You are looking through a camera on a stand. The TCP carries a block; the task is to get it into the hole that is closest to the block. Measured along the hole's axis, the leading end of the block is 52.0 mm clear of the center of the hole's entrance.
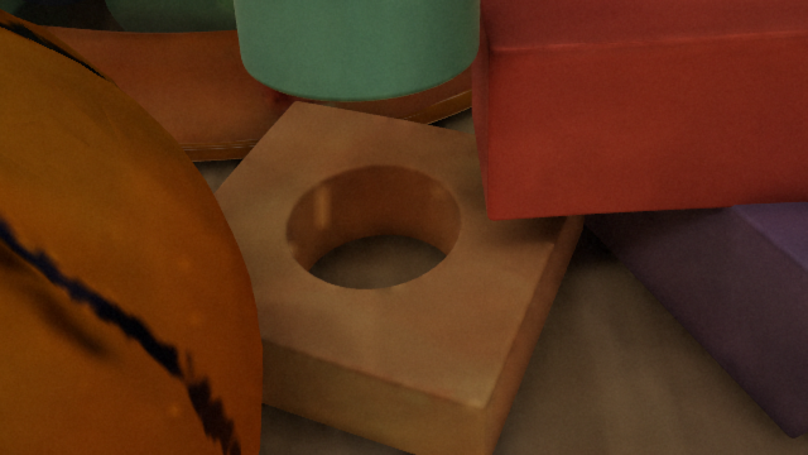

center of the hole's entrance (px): (375,222)
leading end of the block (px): (360,52)
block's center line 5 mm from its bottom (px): (358,21)
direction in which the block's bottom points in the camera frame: [0.03, 0.82, 0.56]
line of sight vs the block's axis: 67.1 degrees
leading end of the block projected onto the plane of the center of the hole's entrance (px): (383,285)
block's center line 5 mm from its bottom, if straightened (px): (358,23)

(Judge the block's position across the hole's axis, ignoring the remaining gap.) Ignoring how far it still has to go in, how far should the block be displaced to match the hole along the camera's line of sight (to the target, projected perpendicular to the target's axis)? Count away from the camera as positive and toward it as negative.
+18.9 mm

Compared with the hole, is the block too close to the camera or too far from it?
Too close

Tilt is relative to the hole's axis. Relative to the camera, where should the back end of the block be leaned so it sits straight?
Toward the camera

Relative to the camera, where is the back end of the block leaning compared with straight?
Away from the camera

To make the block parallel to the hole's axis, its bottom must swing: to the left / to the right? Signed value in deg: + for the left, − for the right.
-1.7

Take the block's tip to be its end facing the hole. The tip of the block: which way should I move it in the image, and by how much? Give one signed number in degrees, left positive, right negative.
-1.7°

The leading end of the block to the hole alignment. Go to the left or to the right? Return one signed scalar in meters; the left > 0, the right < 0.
0.0005
